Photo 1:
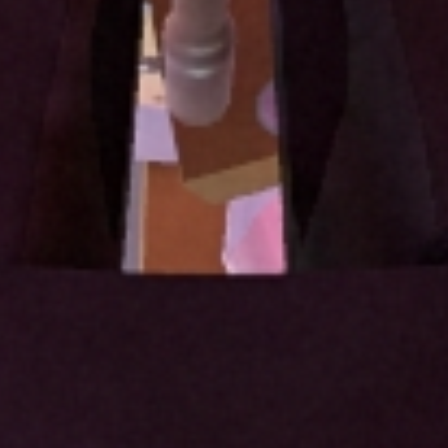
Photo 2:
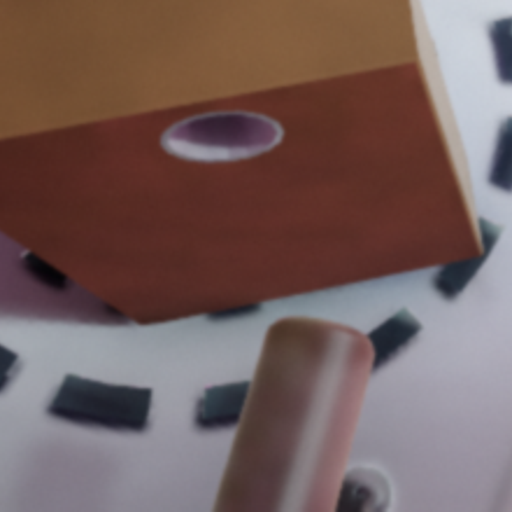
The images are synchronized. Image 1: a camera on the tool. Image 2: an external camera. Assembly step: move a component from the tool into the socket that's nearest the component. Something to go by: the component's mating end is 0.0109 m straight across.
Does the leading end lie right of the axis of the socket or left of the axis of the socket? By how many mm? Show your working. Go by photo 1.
Leading end at (197, 99), socket at (290, 104)
Gap along the axis ≈ 26.4 mm
Pushed straight in, it lands at (246, 140)
Its miss has a component of 45.3 px left
Scale that way ≈ 5.12 px/mm
Offset = 45.3 / 5.12 = 8.8 mm
So: left, 8.8 mm
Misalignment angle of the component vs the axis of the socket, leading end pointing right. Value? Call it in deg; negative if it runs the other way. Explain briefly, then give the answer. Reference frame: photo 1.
Leading end at (197, 99)
30 mm back along its center line: (199, 39)
If it were straight, that would be at (129, 40)
The difference has a component of 65.4 px right
At about 6.08 px/mm, that's 65.4 / 6.08 = 10.8 mm
Its rear end leans asin(10.8 / 30) = 21° that way, so its leading end points left
So: -21
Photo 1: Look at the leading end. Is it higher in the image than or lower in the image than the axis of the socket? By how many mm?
lower, 6.2 mm
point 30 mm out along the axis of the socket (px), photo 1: (238, 53)
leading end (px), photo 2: (324, 333)
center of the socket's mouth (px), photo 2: (223, 137)
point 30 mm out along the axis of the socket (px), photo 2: (243, 397)
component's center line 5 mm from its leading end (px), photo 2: (310, 380)
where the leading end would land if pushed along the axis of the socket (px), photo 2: (299, 104)
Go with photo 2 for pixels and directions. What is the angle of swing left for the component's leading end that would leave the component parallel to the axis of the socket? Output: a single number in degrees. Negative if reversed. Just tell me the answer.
21
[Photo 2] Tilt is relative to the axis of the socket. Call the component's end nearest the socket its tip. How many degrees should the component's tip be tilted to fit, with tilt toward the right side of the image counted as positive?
-21°
